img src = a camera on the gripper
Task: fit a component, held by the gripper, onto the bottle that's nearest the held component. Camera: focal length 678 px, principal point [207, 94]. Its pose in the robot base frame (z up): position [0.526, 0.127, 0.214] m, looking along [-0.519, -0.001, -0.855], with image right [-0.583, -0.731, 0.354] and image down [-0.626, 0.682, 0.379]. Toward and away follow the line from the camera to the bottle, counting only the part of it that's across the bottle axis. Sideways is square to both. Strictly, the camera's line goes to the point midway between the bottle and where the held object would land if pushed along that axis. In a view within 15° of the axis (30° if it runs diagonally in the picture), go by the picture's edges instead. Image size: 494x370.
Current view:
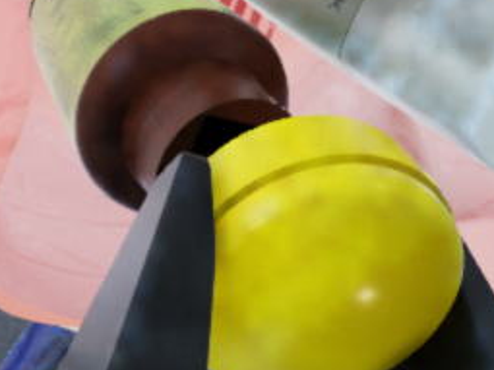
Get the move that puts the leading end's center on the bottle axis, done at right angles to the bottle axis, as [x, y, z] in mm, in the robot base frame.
[-5.0, 2.5, 0.0]
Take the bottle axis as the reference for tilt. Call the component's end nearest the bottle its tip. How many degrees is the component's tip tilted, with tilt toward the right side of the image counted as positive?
10°
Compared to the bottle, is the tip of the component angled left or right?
Right.
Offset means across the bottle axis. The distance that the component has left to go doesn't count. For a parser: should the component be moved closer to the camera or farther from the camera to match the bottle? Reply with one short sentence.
It should be moved farther from the camera.
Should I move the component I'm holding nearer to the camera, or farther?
I should move it farther.
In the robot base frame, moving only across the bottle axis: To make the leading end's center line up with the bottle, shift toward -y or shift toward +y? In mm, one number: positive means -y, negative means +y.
-2.5
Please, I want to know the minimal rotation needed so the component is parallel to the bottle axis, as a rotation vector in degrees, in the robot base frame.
[10, -3, 0]
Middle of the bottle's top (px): [234, 175]
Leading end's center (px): [296, 229]
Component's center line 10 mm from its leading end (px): [318, 276]
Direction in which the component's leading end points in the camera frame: [-0.19, -0.46, 0.87]
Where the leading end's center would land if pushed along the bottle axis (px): [229, 150]
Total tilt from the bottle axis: 11 deg
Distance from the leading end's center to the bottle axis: 5.6 mm
